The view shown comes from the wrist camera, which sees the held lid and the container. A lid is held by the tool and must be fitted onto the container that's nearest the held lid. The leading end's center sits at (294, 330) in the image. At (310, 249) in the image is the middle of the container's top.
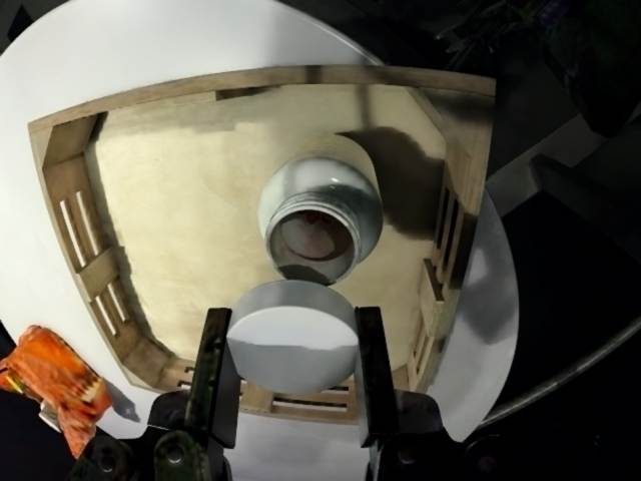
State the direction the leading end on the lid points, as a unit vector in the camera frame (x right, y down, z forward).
[-0.03, -0.49, 0.87]
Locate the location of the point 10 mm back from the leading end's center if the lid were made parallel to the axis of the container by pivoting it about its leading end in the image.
(288, 354)
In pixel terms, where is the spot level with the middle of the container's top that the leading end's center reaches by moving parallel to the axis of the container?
(308, 275)
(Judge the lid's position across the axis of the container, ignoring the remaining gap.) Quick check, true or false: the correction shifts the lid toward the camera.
True
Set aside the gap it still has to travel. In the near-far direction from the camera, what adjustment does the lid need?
Move it nearer the camera.
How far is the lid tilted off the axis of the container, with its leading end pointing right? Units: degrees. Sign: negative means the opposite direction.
-8
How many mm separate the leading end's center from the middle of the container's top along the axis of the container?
30.1 mm
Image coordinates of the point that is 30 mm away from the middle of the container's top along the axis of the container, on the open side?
(296, 301)
